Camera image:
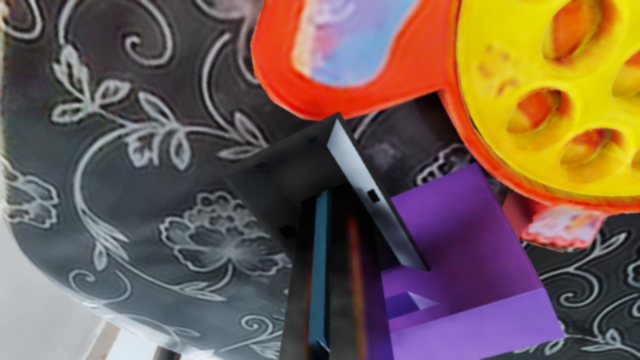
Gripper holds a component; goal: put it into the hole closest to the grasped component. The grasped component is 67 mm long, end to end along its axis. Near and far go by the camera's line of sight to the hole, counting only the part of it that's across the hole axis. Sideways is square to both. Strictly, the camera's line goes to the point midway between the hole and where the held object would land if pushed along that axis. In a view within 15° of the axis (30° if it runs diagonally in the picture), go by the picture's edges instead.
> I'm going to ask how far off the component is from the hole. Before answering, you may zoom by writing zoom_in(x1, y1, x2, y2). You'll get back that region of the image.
zoom_in(230, 40, 550, 360)
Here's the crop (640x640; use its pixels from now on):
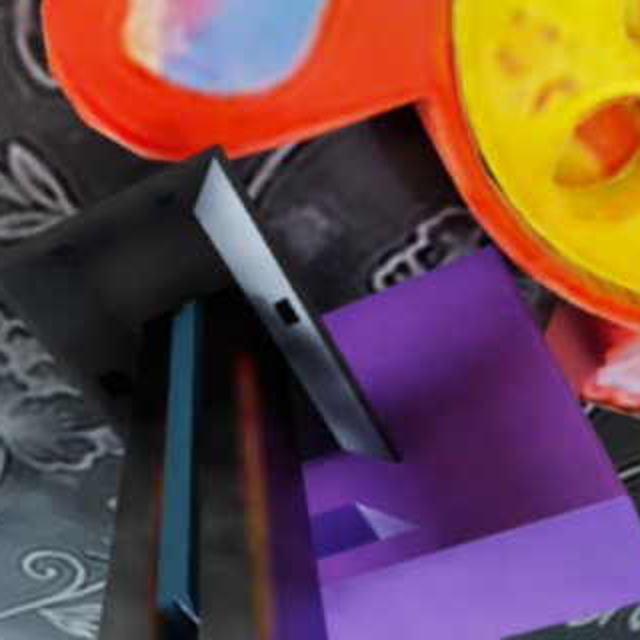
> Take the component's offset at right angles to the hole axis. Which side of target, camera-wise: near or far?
Far.
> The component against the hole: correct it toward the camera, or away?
toward the camera
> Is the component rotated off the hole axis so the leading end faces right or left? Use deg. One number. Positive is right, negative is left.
-1
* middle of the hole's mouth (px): [299, 542]
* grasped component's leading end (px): [292, 479]
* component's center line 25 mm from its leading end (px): [228, 387]
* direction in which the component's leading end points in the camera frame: [0.50, 0.73, 0.46]
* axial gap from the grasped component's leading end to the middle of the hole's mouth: 3 mm
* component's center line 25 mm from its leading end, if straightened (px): [227, 390]
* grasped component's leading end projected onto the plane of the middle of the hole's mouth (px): [299, 488]
